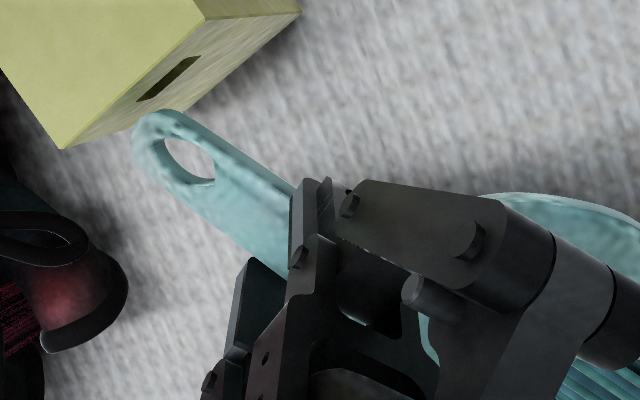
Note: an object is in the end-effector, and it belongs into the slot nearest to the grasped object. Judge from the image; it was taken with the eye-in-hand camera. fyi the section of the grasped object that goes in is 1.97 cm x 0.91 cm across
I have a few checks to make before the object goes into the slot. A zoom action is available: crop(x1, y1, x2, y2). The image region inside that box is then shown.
crop(20, 0, 350, 330)
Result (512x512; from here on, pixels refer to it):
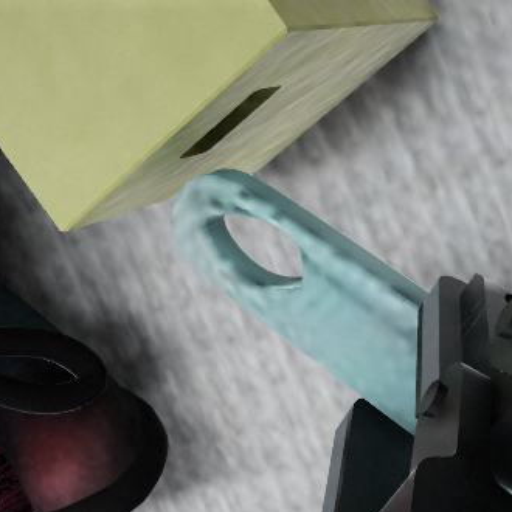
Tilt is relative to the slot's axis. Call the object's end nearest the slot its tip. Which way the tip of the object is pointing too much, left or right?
It points too much to the left.
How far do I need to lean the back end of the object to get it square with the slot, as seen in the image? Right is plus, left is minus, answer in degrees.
-19°
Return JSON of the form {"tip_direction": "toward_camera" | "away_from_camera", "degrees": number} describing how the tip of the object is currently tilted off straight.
{"tip_direction": "away_from_camera", "degrees": 6}
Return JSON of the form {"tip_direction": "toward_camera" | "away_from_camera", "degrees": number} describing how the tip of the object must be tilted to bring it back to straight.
{"tip_direction": "toward_camera", "degrees": 6}
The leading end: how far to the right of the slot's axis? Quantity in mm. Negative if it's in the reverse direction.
-13.5
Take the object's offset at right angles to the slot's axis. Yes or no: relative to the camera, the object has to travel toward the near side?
Yes
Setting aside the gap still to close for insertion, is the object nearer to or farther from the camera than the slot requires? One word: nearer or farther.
farther
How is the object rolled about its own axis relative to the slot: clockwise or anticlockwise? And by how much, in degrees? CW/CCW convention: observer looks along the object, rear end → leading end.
2° clockwise
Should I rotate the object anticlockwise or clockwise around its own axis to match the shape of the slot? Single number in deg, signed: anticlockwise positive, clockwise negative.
2
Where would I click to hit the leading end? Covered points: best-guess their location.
(185, 192)
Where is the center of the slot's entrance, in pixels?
(230, 122)
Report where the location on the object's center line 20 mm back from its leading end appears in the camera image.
(276, 257)
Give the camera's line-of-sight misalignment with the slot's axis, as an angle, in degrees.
77
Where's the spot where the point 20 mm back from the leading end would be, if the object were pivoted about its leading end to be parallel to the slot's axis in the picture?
(251, 284)
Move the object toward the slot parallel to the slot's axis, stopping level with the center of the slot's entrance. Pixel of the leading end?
(169, 170)
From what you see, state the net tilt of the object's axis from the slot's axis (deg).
20
